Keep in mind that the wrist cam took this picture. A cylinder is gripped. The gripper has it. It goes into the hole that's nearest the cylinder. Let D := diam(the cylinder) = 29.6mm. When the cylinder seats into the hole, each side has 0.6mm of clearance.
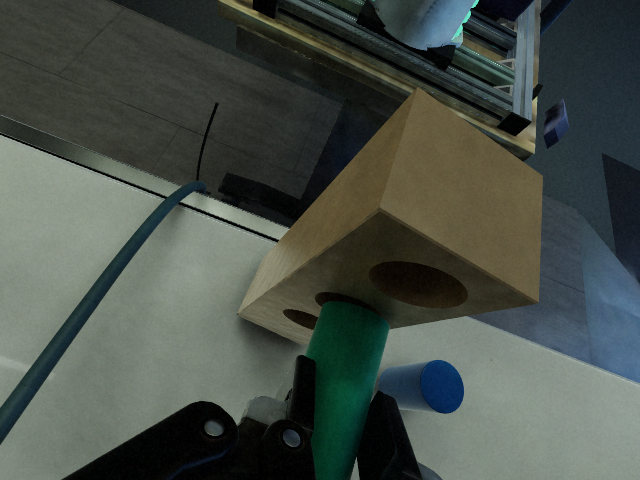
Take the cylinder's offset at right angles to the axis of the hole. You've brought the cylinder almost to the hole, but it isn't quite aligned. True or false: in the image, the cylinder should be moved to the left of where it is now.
True
